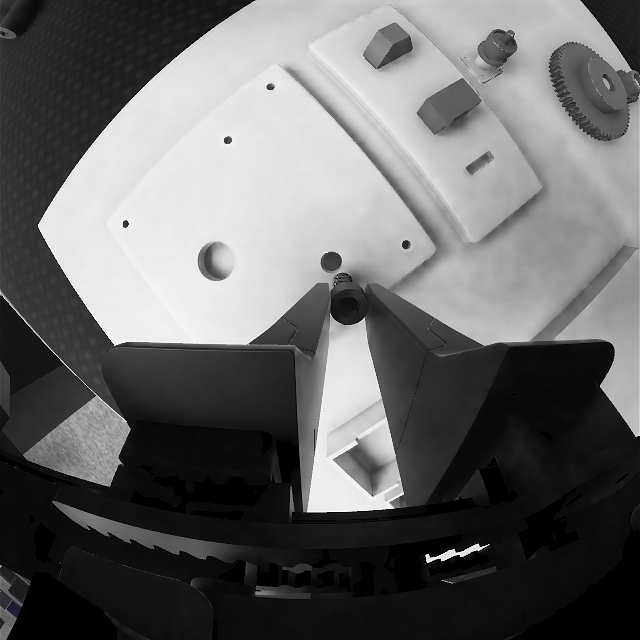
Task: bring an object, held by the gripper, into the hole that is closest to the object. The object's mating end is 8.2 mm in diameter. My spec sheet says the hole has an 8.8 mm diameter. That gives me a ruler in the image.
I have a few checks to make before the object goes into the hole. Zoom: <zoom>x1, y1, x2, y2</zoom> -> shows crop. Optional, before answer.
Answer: <zoom>280, 230, 380, 330</zoom>
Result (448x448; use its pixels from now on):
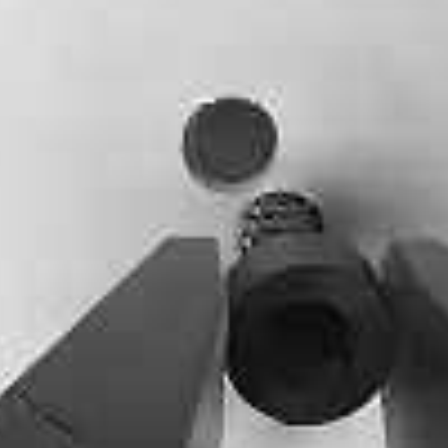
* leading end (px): (279, 232)
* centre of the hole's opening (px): (231, 145)
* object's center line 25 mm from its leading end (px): (306, 332)
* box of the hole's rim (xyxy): [183, 96, 280, 193]
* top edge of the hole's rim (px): (232, 96)
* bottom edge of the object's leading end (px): (278, 276)
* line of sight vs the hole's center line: 4°
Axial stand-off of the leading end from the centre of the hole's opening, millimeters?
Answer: Unclear when looking along the axis: probably 0 to 7 mm. A look from the side would help.
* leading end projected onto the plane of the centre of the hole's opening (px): (278, 230)
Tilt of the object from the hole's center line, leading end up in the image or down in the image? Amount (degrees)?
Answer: up, 10°
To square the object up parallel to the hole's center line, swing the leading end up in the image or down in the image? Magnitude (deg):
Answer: down, 10°
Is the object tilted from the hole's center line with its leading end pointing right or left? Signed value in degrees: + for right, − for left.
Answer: -3
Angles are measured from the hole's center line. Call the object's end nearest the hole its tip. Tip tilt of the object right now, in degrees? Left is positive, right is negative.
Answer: +3°
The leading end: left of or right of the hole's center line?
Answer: right
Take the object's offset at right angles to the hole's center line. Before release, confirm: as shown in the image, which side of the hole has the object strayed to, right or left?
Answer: Right
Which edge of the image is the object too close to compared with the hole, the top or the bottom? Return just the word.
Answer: bottom
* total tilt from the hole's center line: 10°
